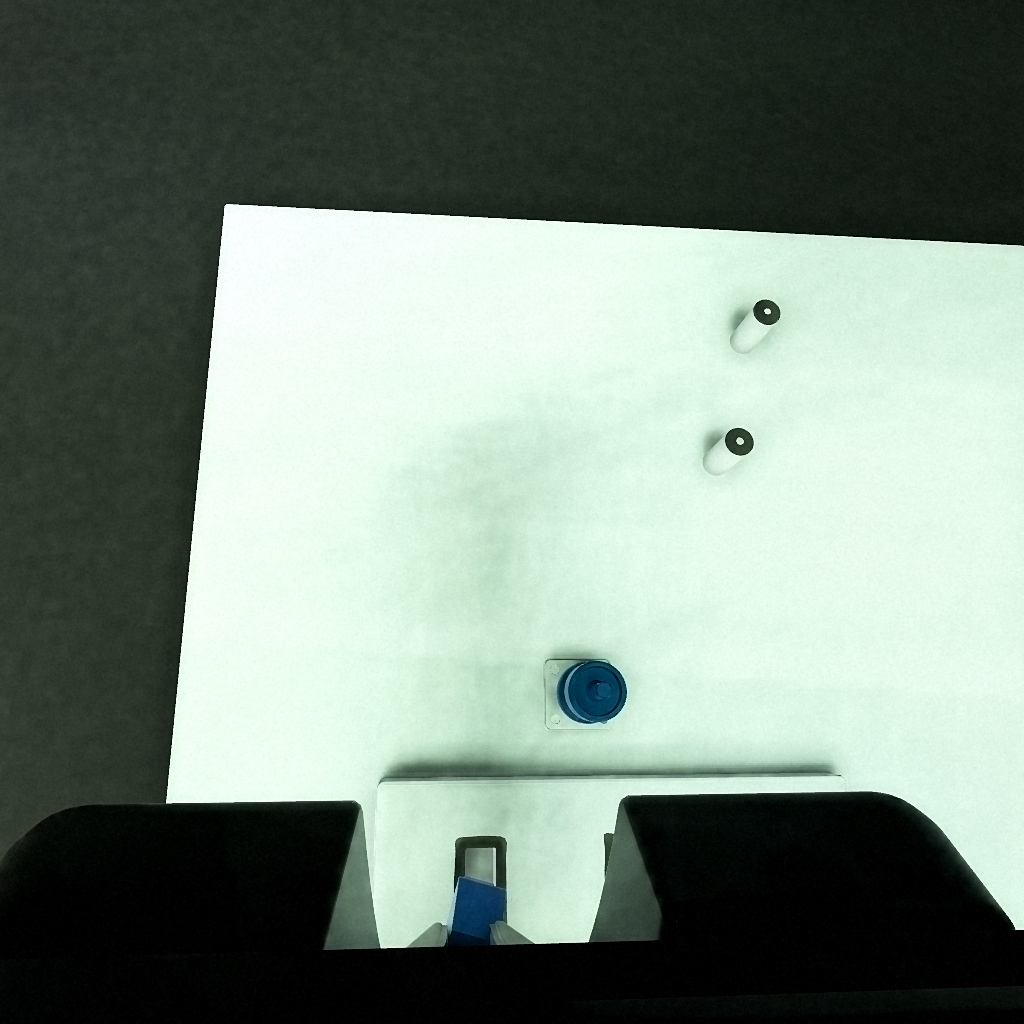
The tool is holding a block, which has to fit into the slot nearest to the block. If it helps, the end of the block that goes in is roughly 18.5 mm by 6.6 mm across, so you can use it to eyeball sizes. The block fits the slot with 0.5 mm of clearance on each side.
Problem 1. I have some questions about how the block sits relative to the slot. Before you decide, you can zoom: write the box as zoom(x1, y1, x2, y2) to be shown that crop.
zoom(370, 780, 610, 1020)
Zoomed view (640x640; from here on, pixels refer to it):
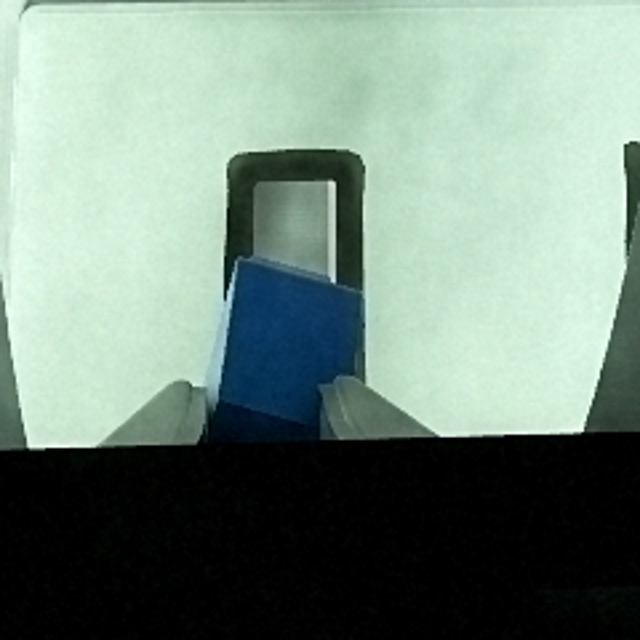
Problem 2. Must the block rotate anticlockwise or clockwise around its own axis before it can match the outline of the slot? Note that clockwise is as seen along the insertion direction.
anticlockwise
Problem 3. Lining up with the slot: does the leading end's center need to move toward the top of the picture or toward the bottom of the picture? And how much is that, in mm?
up, 2.3 mm
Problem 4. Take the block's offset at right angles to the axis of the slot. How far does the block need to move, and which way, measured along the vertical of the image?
2.3 mm toward the top
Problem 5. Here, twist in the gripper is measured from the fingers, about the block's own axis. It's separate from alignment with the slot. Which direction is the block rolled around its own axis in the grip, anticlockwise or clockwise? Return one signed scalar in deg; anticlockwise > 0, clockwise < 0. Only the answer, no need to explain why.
-16
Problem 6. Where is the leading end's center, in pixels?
(258, 391)
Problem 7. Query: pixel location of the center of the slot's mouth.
(294, 300)
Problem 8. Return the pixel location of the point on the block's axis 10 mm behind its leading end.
(259, 428)
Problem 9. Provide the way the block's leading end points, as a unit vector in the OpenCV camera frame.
[-0.07, 0.24, 0.97]
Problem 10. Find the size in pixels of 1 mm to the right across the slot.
11.5
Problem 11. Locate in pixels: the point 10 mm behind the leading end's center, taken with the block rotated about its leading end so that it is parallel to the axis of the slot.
(262, 426)
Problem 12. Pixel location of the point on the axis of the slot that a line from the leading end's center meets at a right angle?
(308, 357)
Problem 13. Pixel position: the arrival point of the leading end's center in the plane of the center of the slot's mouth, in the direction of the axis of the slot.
(249, 330)
